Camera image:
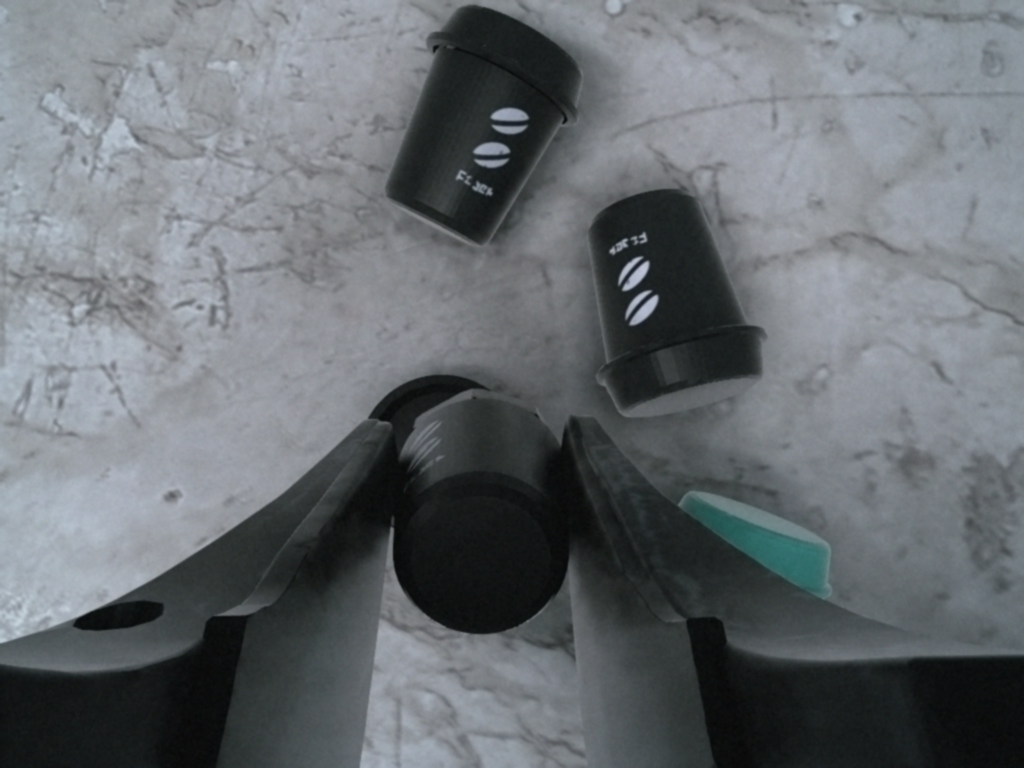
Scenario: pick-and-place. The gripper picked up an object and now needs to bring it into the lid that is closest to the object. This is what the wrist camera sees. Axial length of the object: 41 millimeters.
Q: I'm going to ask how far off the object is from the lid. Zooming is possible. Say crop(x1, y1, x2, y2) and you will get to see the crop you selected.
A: crop(200, 260, 650, 710)
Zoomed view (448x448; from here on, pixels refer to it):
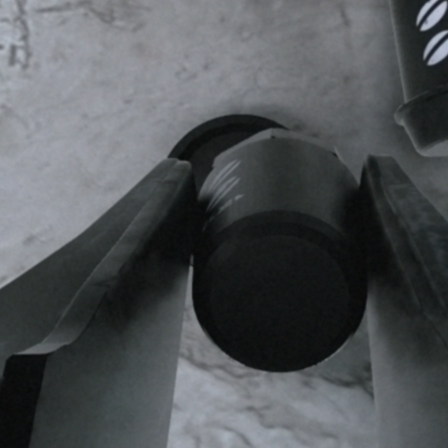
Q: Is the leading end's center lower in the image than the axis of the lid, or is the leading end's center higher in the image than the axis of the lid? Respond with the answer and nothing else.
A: lower
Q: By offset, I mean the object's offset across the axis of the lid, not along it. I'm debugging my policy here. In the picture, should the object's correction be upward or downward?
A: Upward
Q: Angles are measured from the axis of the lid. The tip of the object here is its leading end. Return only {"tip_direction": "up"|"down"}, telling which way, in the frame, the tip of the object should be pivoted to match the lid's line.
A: {"tip_direction": "down"}
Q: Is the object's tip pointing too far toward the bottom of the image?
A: No
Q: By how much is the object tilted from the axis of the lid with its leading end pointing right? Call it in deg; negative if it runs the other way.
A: 0
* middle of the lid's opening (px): x=240, y=197
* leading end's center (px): x=281, y=204
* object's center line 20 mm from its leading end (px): x=280, y=244
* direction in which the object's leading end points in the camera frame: [-0.03, -0.24, 0.97]
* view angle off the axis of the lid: 3°
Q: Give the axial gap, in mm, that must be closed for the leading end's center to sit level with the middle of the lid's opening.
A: Can't tell exactly from nearly end-on: roughly 15 to 35 mm. A look from the side would settle it.
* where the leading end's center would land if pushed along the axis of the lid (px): x=281, y=202
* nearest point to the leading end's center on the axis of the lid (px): x=234, y=198
